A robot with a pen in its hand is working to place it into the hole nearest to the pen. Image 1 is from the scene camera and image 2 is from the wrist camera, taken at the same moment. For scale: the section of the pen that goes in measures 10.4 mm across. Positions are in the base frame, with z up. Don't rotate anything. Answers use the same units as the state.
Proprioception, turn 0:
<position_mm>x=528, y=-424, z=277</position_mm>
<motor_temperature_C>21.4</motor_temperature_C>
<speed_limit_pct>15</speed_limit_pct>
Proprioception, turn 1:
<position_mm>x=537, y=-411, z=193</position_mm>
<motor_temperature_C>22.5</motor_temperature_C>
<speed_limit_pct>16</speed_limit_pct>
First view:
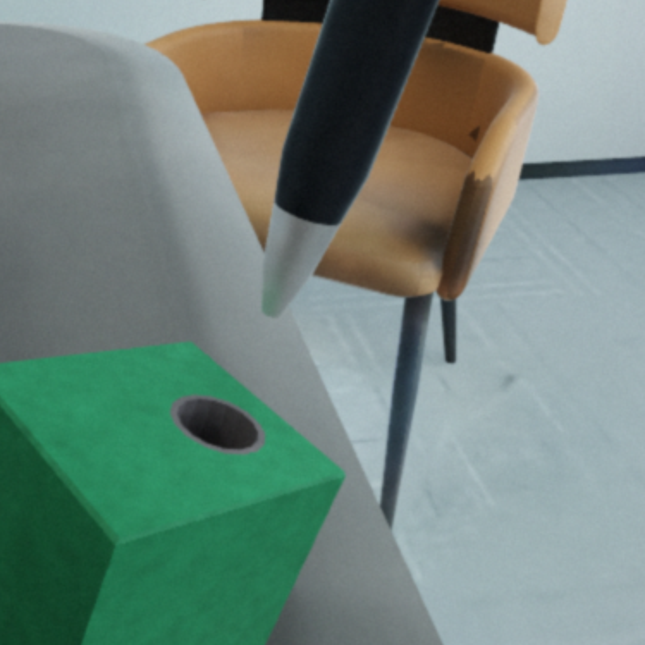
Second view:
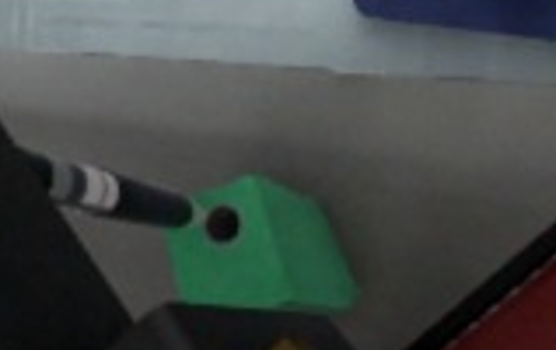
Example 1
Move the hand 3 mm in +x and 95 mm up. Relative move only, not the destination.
x=3, y=0, z=95
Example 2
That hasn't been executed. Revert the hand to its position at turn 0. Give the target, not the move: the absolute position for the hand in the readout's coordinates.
x=528, y=-424, z=277
